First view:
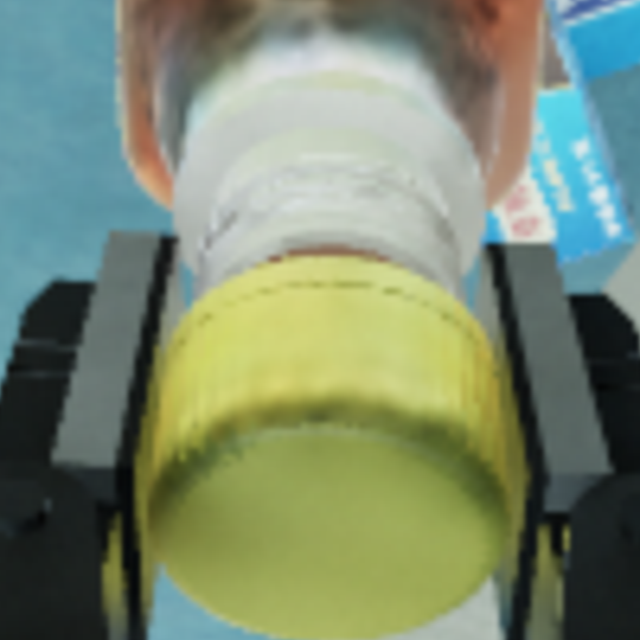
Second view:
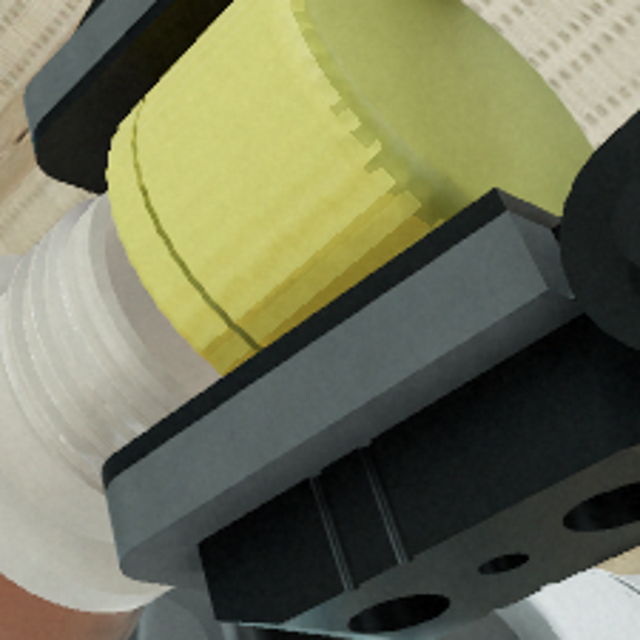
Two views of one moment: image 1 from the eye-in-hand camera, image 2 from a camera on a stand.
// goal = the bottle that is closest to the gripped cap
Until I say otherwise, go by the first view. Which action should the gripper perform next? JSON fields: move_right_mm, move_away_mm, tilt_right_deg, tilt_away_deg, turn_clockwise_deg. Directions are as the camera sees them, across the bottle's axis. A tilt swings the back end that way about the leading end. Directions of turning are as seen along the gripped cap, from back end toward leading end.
{"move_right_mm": 0.0, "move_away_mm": 0.0, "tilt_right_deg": 0, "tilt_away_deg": -2, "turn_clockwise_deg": 0}
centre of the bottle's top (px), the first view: (329, 332)
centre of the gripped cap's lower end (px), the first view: (329, 376)
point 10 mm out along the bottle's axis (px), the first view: (329, 401)
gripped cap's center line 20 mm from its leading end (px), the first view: (329, 536)
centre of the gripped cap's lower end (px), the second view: (264, 256)
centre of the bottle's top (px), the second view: (212, 300)
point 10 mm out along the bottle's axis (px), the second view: (294, 232)
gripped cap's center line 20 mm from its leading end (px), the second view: (445, 96)
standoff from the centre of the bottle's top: 6.5 mm
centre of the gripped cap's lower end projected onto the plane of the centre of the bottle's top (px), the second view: (212, 300)
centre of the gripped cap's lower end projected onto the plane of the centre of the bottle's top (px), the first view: (329, 333)
